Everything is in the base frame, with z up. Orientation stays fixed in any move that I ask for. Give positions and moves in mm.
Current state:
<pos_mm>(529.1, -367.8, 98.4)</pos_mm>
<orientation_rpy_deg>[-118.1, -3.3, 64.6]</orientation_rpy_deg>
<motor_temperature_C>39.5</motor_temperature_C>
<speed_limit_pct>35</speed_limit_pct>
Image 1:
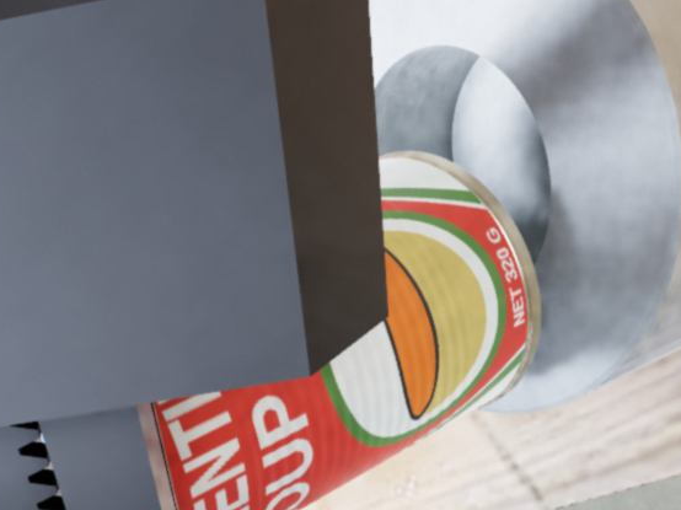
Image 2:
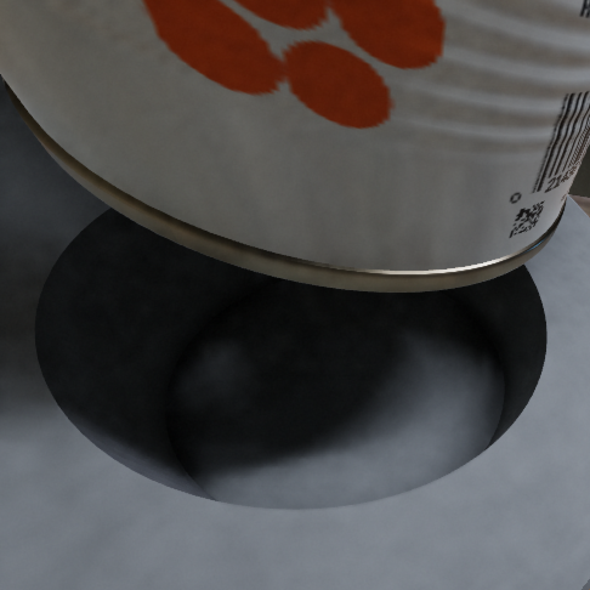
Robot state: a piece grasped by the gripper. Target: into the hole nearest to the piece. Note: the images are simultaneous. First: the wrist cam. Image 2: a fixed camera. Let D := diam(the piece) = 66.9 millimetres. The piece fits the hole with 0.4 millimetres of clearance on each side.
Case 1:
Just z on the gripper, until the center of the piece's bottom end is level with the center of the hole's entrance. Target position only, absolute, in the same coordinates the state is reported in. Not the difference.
(529.1, -367.8, 81.4)
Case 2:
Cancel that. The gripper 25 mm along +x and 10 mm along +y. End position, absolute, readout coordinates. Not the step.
(554.1, -357.8, 98.4)
